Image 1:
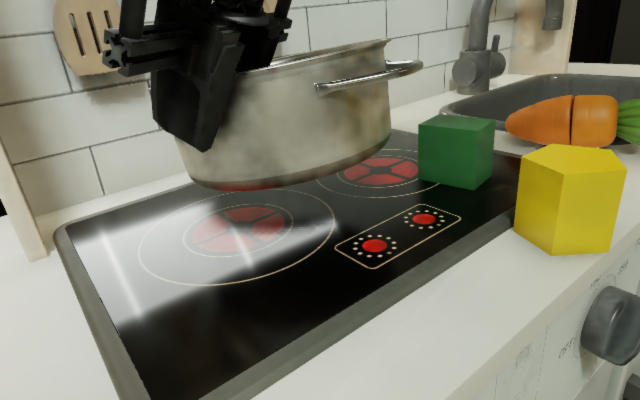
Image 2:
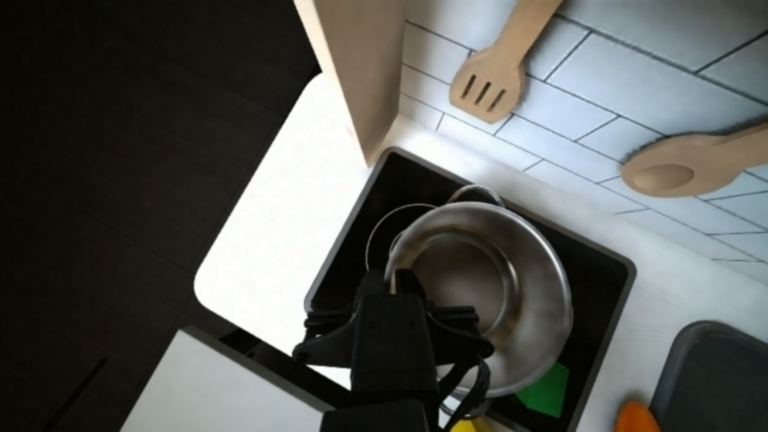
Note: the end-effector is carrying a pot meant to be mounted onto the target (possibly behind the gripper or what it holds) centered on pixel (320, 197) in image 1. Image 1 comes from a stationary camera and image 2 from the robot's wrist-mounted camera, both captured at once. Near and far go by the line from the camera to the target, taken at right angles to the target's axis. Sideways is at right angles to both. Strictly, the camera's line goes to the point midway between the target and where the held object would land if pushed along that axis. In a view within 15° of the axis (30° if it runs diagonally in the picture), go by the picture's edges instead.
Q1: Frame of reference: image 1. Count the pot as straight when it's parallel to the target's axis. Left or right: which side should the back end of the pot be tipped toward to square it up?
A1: Right
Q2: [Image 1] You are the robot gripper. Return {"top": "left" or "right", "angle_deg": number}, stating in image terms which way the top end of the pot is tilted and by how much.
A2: {"top": "left", "angle_deg": 5}
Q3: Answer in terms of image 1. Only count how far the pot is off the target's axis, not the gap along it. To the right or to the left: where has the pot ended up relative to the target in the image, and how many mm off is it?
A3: To the left, 14 mm
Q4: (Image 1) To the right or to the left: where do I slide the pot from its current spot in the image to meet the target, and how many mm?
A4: To the right, 14 mm
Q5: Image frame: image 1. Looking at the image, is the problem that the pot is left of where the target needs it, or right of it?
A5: It's left of it.
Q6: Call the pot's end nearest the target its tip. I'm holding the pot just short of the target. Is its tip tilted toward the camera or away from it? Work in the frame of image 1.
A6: Toward the camera.
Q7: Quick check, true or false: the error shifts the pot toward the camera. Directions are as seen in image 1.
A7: True
